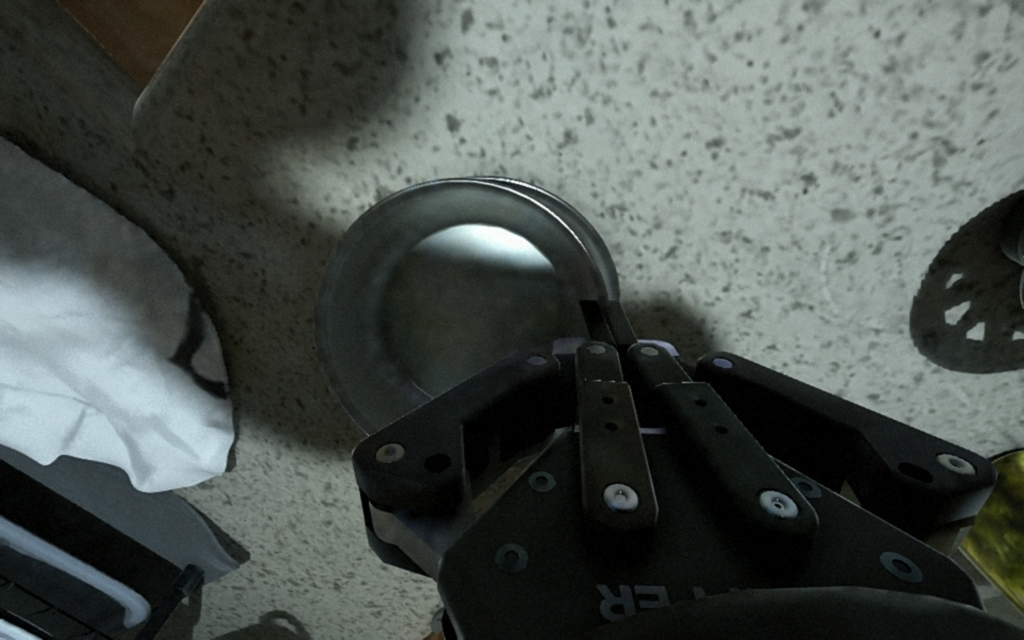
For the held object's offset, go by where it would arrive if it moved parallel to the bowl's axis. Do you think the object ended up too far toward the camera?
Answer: Yes
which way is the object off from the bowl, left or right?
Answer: left
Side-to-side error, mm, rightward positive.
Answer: -4.5 mm
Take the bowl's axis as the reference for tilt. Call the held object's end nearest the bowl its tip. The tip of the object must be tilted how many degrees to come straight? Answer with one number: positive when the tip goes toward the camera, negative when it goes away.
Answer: +21°
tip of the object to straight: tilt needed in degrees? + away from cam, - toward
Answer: -21°
